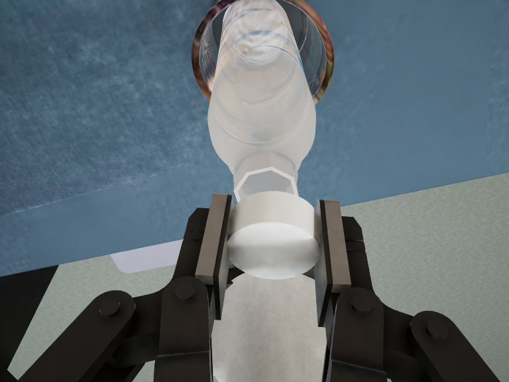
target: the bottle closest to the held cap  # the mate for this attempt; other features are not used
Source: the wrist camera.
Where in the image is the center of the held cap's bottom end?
[274, 222]

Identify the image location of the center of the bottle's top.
[266, 194]

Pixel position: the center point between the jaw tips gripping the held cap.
[273, 228]

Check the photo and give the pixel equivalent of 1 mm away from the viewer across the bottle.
2.1

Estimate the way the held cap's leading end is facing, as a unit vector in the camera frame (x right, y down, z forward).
[0.07, -0.71, 0.70]

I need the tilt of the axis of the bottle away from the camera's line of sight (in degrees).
36

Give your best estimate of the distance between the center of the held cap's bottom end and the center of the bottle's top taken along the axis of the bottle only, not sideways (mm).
18.7

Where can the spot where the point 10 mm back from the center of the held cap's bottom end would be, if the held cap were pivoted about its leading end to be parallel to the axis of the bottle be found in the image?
[275, 241]

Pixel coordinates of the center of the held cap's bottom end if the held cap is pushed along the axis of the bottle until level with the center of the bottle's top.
[271, 190]

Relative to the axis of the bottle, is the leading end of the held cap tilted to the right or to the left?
right

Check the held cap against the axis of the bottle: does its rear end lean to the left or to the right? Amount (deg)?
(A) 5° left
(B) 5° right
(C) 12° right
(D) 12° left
A

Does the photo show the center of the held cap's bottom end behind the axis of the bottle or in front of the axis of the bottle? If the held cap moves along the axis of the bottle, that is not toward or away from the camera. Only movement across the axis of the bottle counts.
in front

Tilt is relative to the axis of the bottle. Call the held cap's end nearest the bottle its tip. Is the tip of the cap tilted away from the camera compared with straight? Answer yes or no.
no
